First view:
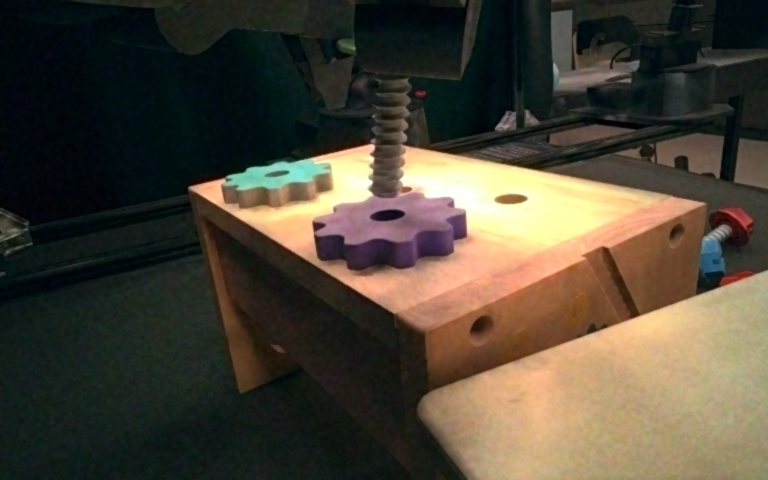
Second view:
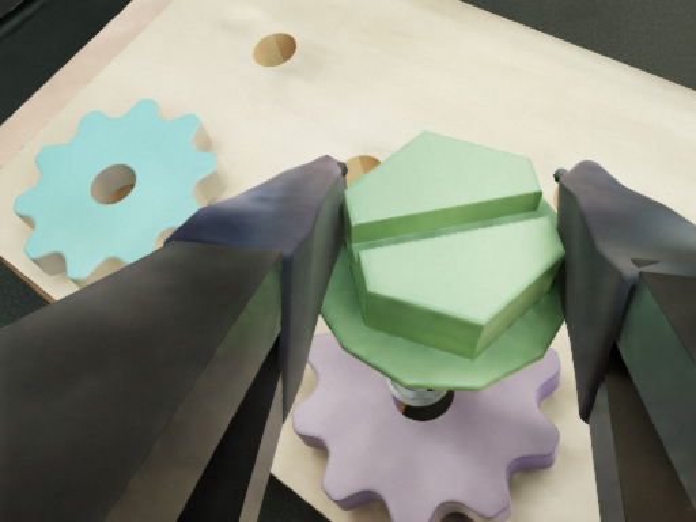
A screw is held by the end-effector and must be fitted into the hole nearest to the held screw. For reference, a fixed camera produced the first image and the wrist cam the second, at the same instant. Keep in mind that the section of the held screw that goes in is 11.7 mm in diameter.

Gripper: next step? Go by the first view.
Swing the screw's tail end 10° to the left and 6° away from the viewer, pivoting on its bottom. Shift the screw 0.6 mm to the right. Then push it straight in.
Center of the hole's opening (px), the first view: (387, 214)
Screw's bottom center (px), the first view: (383, 193)
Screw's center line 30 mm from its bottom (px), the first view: (390, 104)
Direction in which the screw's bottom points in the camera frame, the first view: [-0.07, 0.89, 0.45]
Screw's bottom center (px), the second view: (415, 378)
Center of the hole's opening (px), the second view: (422, 390)
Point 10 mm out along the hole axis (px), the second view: (416, 371)
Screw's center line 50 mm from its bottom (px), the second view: (441, 250)
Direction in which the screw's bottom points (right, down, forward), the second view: [0.01, 0.46, 0.89]
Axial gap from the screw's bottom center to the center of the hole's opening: 7.9 mm
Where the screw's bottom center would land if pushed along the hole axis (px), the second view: (420, 393)
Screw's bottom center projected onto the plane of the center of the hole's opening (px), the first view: (385, 215)
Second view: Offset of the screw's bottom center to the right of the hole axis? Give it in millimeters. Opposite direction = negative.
-0.5
